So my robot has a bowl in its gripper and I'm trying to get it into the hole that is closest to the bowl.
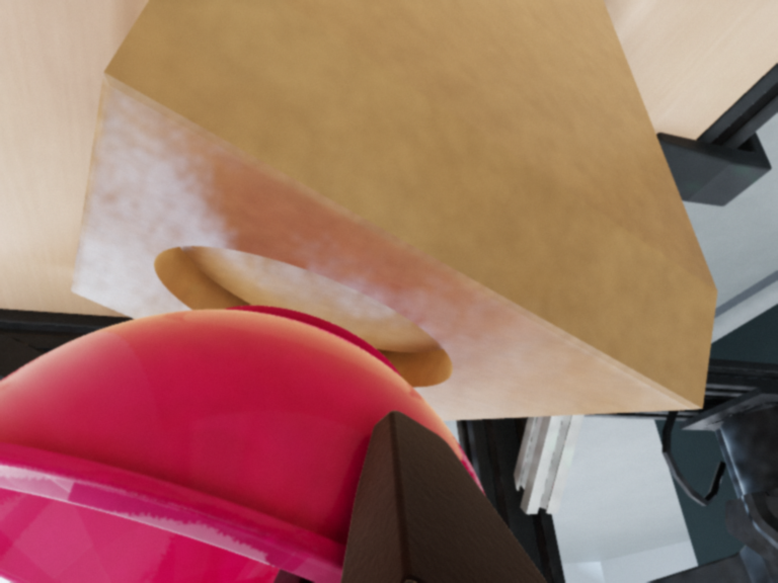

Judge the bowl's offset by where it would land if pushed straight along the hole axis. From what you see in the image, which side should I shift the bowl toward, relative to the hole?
The left
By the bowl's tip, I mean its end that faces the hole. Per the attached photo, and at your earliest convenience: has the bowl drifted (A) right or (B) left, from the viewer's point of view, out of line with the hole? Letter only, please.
A
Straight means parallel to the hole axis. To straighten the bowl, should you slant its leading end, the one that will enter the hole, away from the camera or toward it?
toward
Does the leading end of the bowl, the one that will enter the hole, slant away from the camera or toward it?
away
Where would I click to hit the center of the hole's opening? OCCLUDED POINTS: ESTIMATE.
[303, 327]
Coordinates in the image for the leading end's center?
[300, 375]
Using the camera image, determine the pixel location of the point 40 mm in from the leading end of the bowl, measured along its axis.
[231, 553]
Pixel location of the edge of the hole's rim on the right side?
[445, 381]
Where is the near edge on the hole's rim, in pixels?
[321, 275]
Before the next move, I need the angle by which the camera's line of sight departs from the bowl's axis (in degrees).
62 deg
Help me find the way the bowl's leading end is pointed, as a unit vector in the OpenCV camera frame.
[0.24, -0.75, 0.62]
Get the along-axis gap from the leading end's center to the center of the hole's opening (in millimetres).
10.8 mm
